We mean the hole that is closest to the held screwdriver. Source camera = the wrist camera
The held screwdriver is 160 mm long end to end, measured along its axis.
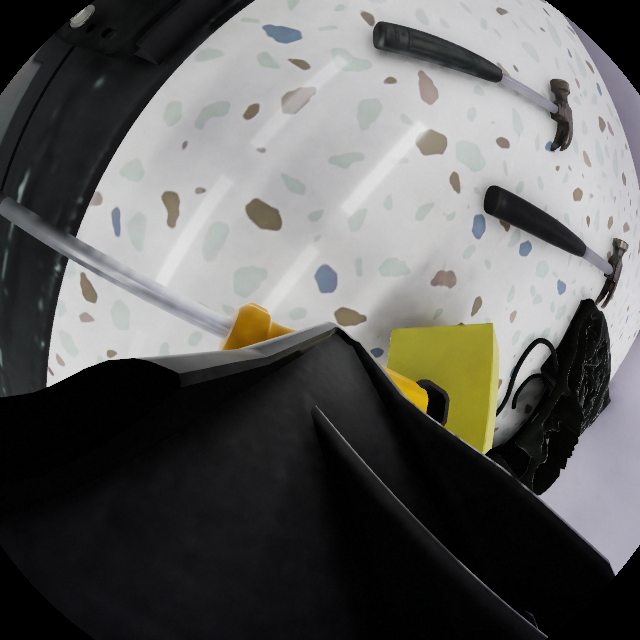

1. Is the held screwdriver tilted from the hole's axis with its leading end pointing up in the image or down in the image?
Down

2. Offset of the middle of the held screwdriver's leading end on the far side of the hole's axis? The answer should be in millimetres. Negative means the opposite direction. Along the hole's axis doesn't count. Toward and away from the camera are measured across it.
-2.0

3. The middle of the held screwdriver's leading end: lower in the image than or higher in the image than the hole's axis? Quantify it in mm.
0.3 mm lower

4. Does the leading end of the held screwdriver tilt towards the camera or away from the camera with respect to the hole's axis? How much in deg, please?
17.7° towards
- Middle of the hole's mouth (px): (421, 408)
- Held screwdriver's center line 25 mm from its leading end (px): (362, 387)
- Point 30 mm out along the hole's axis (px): (392, 400)
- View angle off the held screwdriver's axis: 39.5°
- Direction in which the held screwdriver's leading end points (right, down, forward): [0.80, 0.43, 0.43]
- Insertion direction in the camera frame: [0.63, 0.36, 0.68]
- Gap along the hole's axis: 17.7 mm
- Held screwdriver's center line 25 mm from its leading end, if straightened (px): (379, 398)
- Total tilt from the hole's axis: 18.1°
